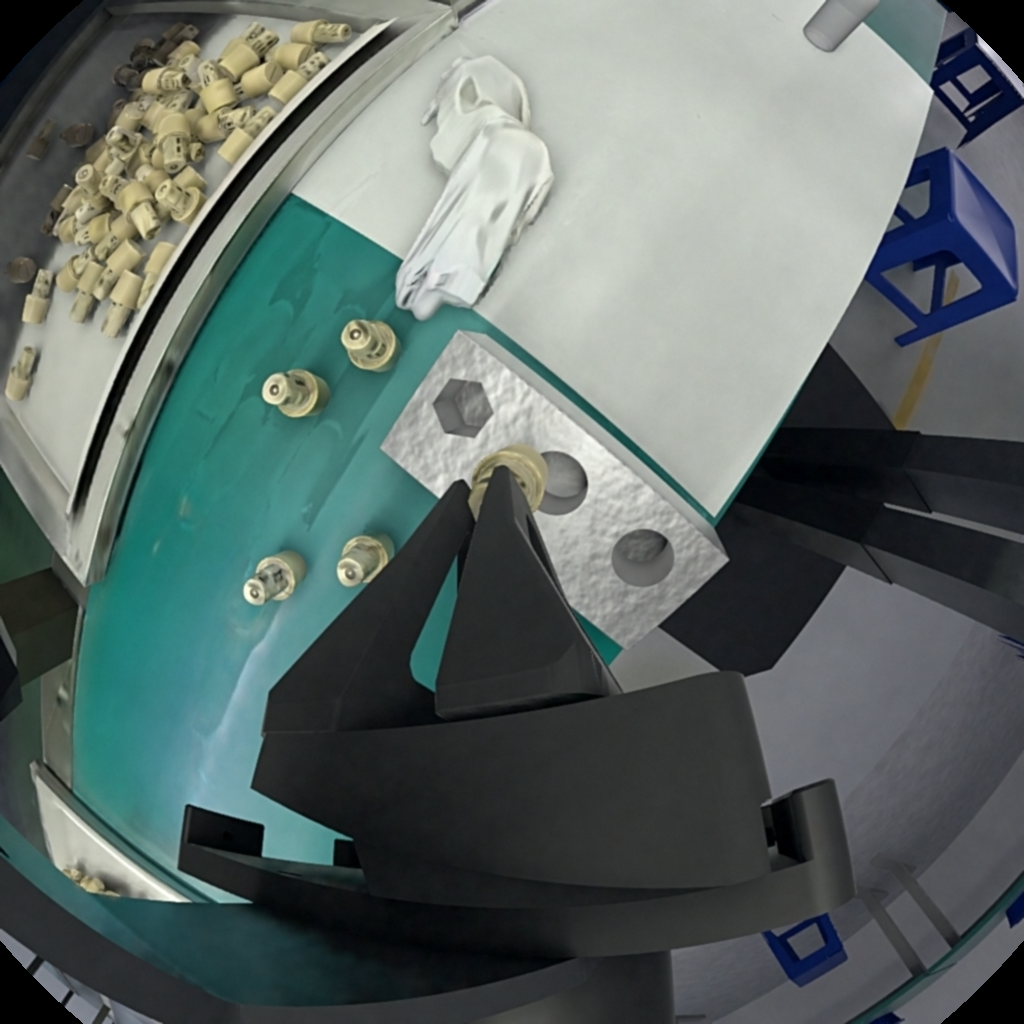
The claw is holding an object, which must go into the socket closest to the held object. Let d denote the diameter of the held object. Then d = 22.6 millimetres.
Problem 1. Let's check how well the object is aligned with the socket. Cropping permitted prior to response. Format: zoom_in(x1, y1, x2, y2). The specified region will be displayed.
zoom_in(430, 400, 610, 580)
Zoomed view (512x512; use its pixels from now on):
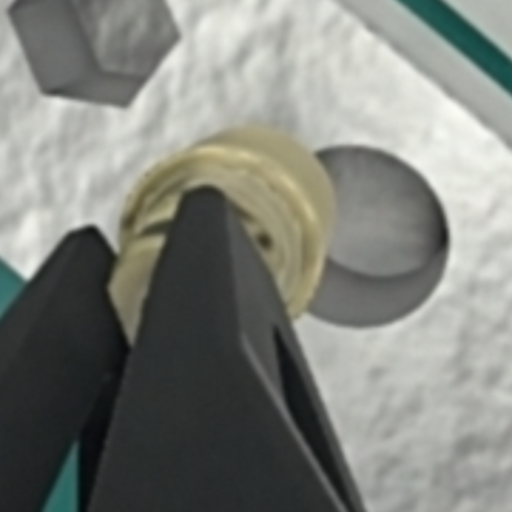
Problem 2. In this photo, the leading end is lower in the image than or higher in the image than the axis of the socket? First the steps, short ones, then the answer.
Leading end at (254, 205), socket at (354, 238)
Gap along the axis ≈ 10.0 mm
Pushed straight in, it lands at (271, 187)
Its miss has a component of 46.3 px up in the image
Scale that way ≈ 7.59 px/mm
Offset = 46.3 / 7.59 = 6.1 mm
=> higher
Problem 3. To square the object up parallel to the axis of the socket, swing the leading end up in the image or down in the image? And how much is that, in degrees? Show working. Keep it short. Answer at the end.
Leading end at (254, 205)
10 mm back along its center line: (236, 227)
If it were straight, that would be at (235, 225)
The difference has a component of 1.3 px down in the image
At about 8.51 px/mm, that's 1.3 / 8.51 = 0.2 mm
Its back end leans asin(0.2 / 10) = 1° that way, so its leading end points up in the image
=> down, 1°
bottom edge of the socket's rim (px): (351, 329)
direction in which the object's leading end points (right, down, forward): [0.22, -0.33, 0.92]
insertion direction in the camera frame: [0.23, -0.31, 0.92]
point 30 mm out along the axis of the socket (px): (314, 311)
